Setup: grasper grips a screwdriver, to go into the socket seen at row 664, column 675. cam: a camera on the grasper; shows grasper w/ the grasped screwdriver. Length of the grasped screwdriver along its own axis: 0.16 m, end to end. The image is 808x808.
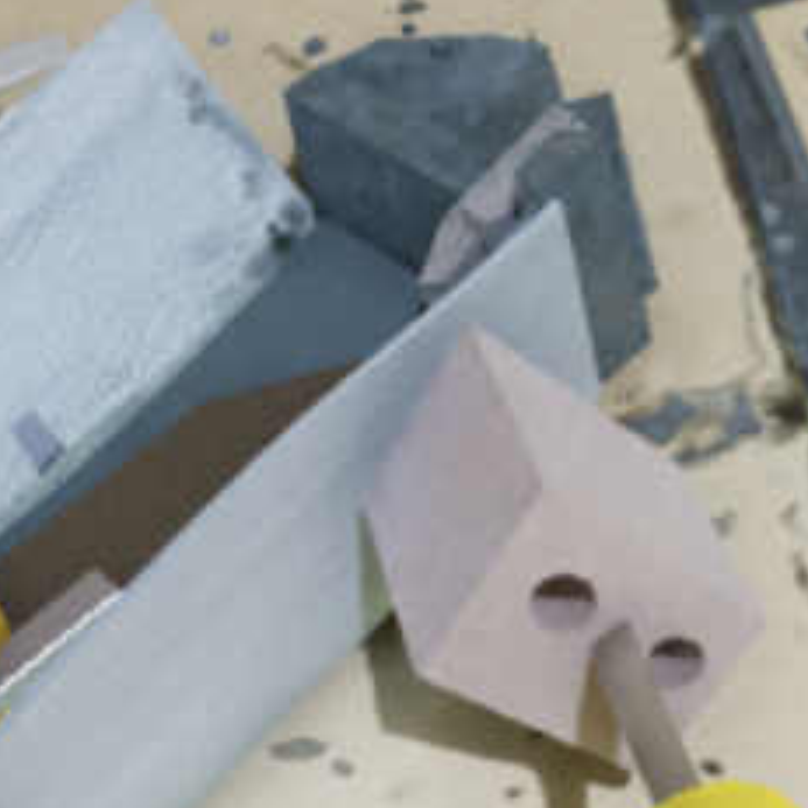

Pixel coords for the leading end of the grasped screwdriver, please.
[608, 634]
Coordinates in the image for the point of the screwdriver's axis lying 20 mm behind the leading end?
[647, 725]
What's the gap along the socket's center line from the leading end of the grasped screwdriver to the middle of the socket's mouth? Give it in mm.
0.3 mm
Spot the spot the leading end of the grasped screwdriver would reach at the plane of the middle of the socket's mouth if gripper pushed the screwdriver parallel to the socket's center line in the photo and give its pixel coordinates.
[607, 632]
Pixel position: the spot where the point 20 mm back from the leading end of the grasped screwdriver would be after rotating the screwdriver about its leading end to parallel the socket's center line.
[650, 725]
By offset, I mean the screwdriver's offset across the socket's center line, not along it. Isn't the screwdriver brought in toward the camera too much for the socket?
Yes
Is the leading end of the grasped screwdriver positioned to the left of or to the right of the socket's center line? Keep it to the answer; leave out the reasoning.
left
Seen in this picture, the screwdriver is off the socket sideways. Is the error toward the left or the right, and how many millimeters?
Toward the left, 6.3 mm
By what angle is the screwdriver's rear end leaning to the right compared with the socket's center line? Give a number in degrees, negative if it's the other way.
-1
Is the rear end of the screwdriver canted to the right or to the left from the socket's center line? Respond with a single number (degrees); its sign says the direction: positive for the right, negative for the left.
-1
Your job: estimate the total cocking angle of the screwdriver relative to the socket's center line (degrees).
1 degree
